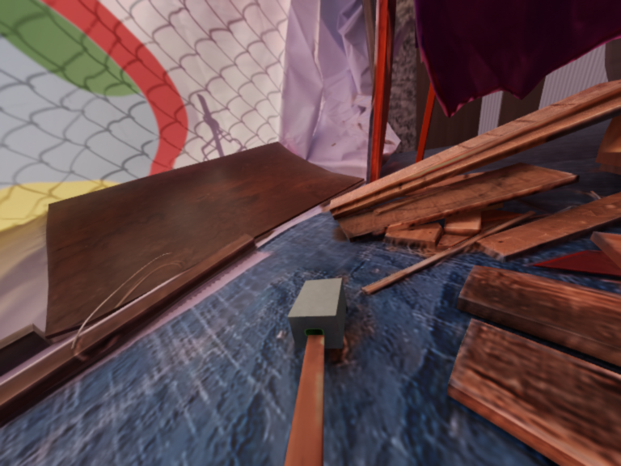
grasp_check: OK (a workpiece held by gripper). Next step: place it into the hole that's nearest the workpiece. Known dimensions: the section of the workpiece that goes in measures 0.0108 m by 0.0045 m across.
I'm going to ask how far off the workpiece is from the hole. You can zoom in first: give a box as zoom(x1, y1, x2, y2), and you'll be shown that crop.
zoom(270, 320, 370, 420)
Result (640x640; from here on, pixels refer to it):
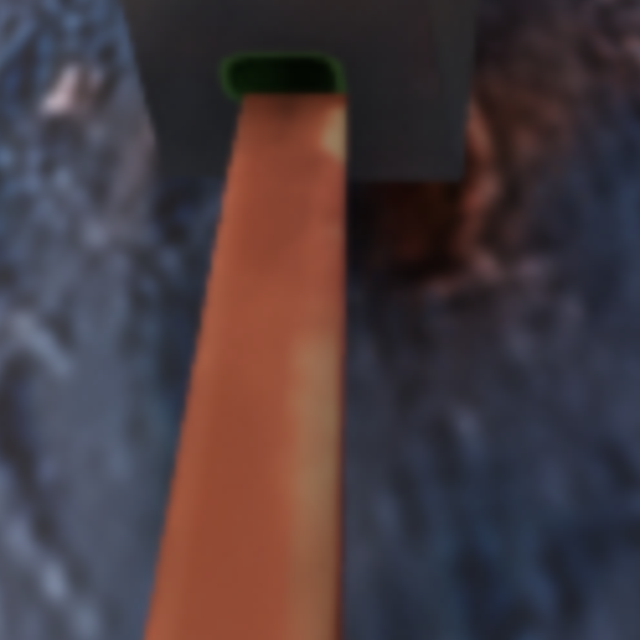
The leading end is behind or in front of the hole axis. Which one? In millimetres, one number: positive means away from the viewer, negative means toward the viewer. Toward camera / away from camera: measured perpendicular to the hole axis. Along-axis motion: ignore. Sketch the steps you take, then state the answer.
Leading end at (295, 97), hole at (281, 79)
Gap along the axis ≈ 4.9 mm
Pushed straight in, it lands at (304, 62)
Its miss has a component of 23.5 px toward the viewer
Scale that way ≈ 7.78 px/mm
Offset = 23.5 / 7.78 = 3.0 mm
Answer: -3.0
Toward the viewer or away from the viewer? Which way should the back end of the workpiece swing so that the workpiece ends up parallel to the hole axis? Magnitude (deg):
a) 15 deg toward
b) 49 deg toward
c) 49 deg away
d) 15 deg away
d
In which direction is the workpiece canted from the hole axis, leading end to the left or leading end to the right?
left
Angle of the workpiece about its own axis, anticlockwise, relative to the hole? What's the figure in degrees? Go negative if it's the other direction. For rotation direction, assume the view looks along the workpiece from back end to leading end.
-7
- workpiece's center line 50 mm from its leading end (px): (249, 529)
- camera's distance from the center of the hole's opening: 15.1 cm
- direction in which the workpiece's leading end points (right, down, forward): [0.09, -0.03, 1.00]
